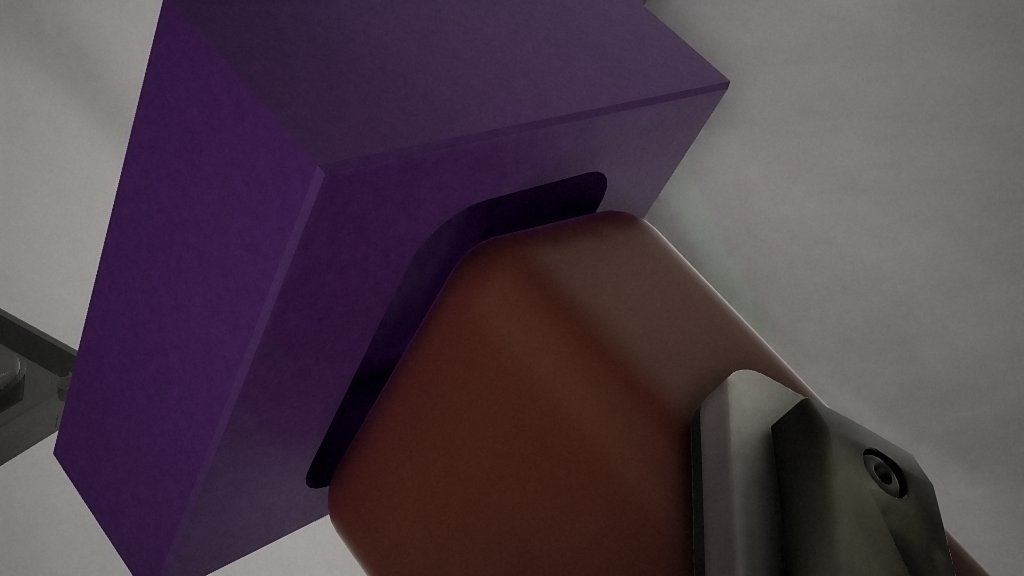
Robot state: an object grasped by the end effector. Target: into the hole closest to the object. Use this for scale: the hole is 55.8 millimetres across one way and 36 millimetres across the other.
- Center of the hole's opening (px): (454, 337)
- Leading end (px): (459, 345)
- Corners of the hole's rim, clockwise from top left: (432, 214), (625, 162), (468, 420), (291, 504)
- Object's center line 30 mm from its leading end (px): (603, 519)
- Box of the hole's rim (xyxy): [291, 162, 625, 504]
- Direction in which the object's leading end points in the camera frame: [-0.61, -0.70, 0.36]
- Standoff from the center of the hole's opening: 2 mm
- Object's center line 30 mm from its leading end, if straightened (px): (608, 515)
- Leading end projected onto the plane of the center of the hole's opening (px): (449, 333)
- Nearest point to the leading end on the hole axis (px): (464, 349)

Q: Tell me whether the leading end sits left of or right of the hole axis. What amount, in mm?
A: 0 mm

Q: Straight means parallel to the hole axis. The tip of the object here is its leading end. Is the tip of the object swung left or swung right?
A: It's swung right.

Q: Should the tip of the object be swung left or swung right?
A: It should be swung left.

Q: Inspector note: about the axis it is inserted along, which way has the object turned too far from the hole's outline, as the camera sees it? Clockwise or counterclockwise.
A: clockwise

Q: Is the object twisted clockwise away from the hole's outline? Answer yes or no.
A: Yes

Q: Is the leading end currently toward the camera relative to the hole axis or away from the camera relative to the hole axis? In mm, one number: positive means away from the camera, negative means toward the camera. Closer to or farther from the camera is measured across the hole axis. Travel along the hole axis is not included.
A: -2
